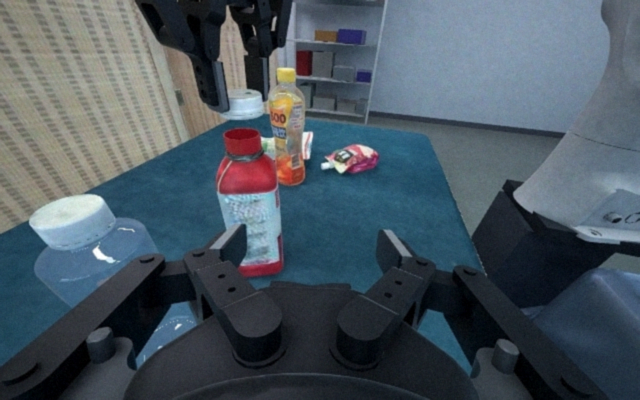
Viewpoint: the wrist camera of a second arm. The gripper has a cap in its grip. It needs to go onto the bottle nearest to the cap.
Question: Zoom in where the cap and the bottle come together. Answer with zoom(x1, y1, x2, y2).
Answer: zoom(190, 60, 290, 160)
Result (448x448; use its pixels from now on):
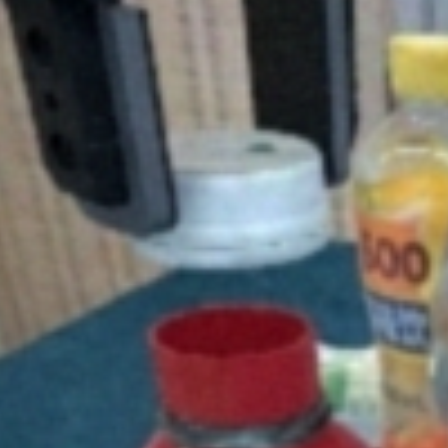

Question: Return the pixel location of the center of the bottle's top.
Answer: [232, 330]

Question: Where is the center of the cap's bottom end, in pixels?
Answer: [232, 238]

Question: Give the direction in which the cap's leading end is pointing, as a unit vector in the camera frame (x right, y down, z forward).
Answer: [-0.04, 0.80, 0.60]

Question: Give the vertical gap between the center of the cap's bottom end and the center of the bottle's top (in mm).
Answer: 18

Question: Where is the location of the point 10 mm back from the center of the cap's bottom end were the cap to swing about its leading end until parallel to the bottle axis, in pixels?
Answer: [225, 188]

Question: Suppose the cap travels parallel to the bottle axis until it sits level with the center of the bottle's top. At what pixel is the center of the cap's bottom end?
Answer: [243, 322]

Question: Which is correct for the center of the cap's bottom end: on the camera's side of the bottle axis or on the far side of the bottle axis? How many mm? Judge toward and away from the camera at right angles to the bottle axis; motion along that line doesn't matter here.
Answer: Hard to tell from this view: probably between 0 mm and 12 mm to the far side. A closer look or another angle would help.

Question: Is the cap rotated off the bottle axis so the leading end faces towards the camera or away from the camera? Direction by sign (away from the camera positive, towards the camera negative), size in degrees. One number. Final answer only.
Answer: +0.9

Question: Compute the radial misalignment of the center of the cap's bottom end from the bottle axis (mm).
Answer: 6
